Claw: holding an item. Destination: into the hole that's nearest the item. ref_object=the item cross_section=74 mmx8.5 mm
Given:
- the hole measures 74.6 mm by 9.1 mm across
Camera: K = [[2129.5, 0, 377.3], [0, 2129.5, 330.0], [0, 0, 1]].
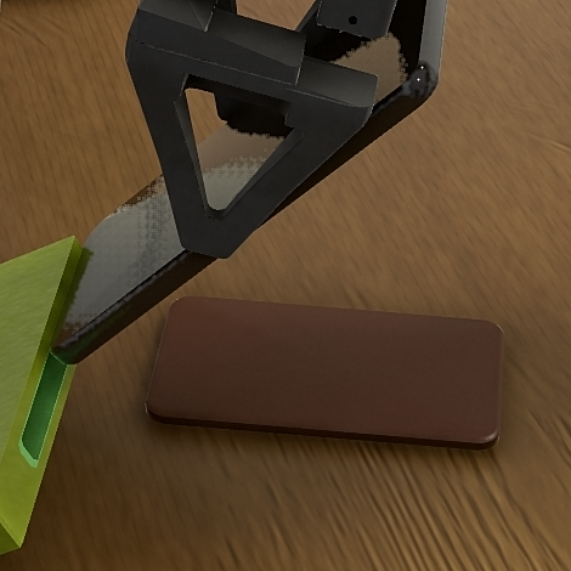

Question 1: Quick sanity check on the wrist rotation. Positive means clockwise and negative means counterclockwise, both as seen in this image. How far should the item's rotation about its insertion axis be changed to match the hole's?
-2°
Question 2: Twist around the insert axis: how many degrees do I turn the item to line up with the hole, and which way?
2°, counterclockwise
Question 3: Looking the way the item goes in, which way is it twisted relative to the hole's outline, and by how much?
Clockwise, 2°
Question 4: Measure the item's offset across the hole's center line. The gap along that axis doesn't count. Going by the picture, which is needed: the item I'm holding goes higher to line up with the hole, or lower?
lower
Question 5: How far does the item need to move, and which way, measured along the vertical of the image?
19.2 mm toward the bottom
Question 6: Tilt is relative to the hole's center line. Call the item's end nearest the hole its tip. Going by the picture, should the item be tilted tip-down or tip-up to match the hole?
tip-up
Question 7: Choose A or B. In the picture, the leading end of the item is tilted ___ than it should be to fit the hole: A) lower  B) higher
A
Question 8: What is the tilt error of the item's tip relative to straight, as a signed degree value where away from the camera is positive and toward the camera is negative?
+7°
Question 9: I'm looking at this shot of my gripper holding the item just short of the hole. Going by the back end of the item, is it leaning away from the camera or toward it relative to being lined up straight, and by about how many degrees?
Toward the camera, 7°
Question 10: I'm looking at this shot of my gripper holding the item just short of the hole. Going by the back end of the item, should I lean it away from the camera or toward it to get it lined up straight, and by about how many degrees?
Away from the camera, 7°
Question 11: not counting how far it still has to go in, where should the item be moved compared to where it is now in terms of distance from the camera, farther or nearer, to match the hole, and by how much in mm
nearer, 28.8 mm
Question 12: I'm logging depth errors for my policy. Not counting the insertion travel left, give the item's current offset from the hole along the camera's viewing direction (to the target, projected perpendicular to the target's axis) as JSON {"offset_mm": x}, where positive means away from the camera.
{"offset_mm": 28.8}
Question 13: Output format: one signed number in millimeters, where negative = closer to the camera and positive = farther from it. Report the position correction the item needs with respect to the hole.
-28.8
